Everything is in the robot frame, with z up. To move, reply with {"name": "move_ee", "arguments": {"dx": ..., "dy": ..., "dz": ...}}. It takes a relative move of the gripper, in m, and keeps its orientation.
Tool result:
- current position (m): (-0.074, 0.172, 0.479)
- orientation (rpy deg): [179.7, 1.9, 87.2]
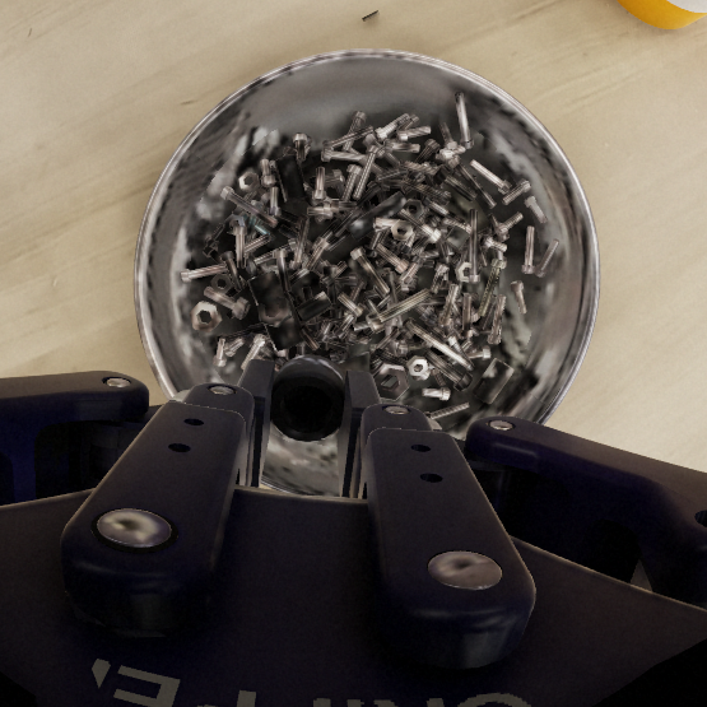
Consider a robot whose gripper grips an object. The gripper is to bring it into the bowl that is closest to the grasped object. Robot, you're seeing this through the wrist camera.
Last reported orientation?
[179.7, 1.9, 87.2]
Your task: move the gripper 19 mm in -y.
{"name": "move_ee", "arguments": {"dx": 0.000, "dy": -0.019, "dz": 0.000}}
